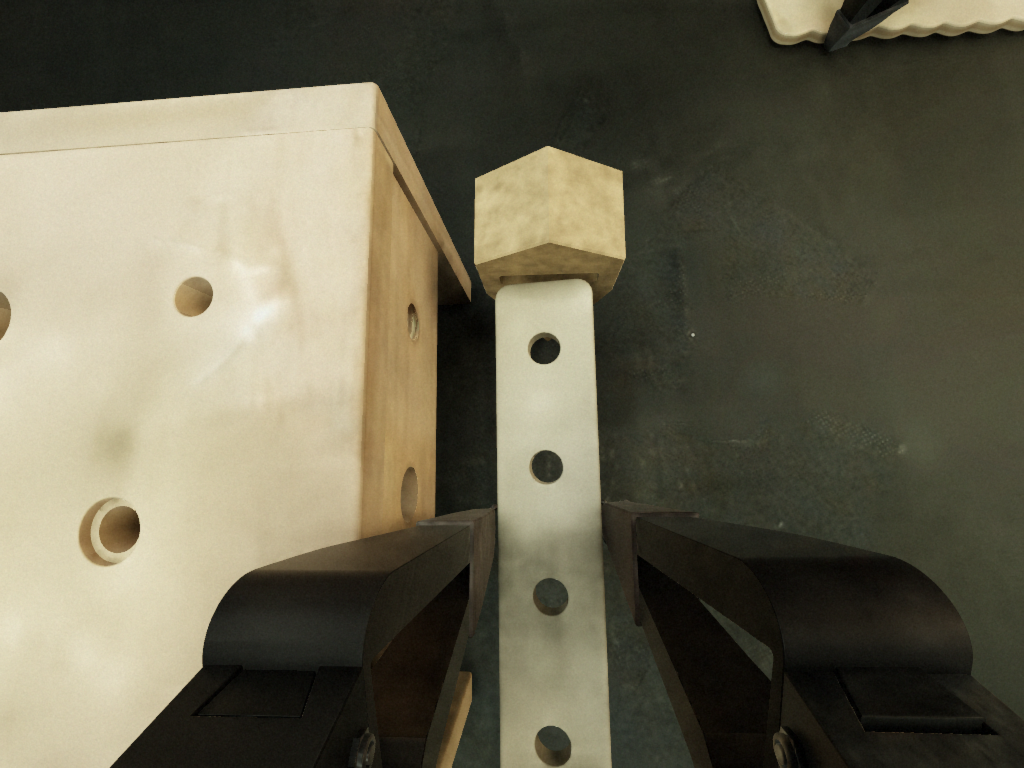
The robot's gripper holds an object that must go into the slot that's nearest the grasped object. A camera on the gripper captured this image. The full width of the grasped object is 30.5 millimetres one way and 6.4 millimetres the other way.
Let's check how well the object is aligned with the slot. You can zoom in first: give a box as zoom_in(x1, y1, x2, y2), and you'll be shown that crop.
zoom_in(330, 150, 830, 650)
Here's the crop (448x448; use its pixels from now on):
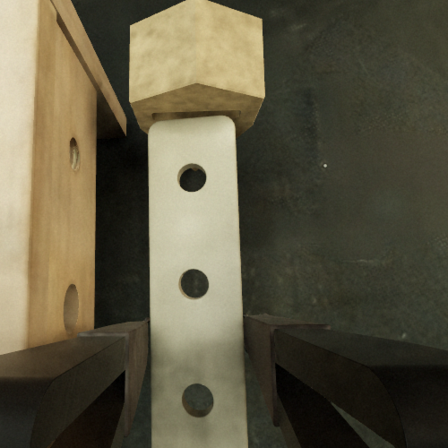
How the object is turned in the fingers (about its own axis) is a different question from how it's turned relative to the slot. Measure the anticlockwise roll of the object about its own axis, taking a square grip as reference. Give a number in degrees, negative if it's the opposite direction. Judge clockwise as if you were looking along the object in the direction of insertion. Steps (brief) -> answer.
Across its leading end, its midline runs from (153, 122) to (230, 116)
Square in the fingers, that would run from (153, 121) to (230, 118)
So it's rolled about 5° anticlockwise
Final answer: +5
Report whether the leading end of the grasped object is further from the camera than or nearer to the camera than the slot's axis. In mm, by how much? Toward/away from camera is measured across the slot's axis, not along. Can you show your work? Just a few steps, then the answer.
Leading end at (191, 119), slot at (195, 115)
Gap along the axis ≈ 1.4 mm
Pushed straight in, it lands at (191, 115)
Its miss has a component of 0.5 px further from the camera
Scale that way ≈ 1.07 px/mm
Offset = 0.5 / 1.07 = 0.5 mm
Final answer: further, 0.5 mm
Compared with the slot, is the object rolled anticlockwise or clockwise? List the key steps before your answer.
Across its leading end, its midline runs from (153, 122) to (230, 116)
Matched to the slot, that would run from (153, 121) to (230, 118)
So it's rolled about 5° anticlockwise
Final answer: anticlockwise
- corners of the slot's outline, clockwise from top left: (151, 112), (241, 110), (239, 117), (153, 120)
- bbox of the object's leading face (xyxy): [151, 113, 230, 125]
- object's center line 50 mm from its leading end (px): (195, 261)
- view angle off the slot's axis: 68°
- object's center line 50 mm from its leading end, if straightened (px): (193, 261)
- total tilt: 1°
